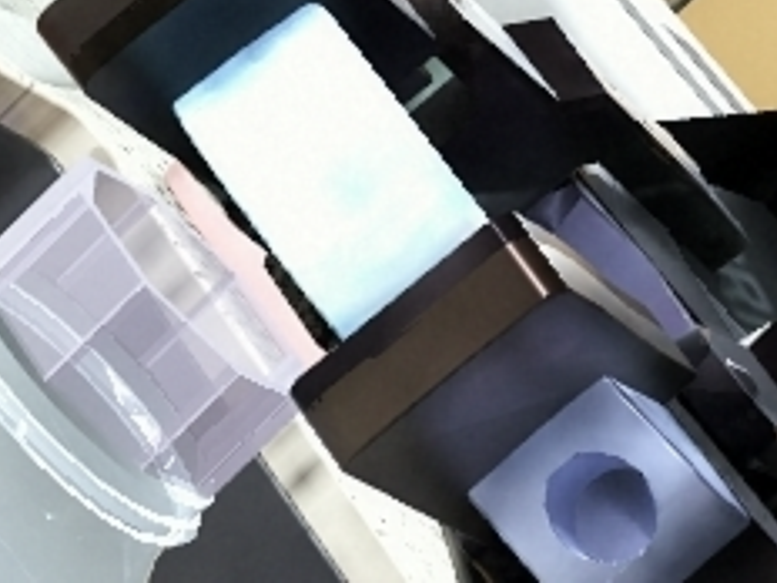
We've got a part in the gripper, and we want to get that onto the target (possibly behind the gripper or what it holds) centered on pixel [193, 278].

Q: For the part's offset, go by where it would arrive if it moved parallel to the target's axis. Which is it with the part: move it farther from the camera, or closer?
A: Move it farther from the camera, 3.8 mm.
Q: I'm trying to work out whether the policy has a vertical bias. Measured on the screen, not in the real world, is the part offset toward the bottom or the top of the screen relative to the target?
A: Bottom
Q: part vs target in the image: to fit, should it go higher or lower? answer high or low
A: high
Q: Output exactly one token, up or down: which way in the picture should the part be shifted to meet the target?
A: up
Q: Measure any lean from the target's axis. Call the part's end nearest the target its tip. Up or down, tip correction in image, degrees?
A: Down 6.3°
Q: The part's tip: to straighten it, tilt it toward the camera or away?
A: Away, by 9.7°.
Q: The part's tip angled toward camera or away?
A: toward
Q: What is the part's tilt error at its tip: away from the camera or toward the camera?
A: The tip is off by 9.7° toward the camera.
